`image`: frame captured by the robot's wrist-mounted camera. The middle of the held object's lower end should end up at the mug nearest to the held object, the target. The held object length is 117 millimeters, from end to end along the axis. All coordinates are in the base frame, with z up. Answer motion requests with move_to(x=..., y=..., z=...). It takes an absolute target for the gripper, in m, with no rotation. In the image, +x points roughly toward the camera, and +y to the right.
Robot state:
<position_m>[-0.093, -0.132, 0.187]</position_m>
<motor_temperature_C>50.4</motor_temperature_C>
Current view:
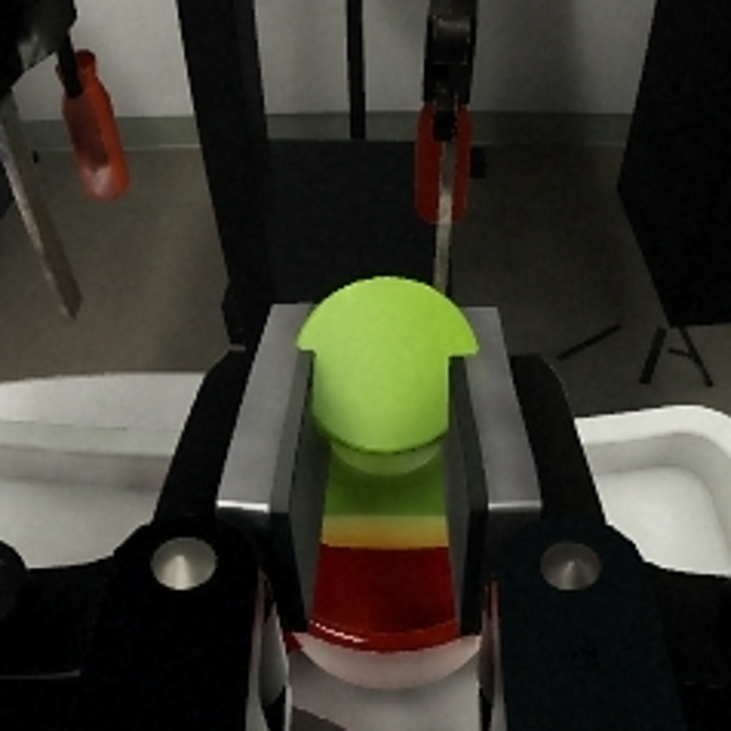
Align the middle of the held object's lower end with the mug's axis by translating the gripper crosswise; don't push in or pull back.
move_to(x=-0.097, y=-0.133, z=0.187)
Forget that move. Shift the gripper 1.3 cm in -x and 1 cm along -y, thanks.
move_to(x=-0.106, y=-0.142, z=0.187)
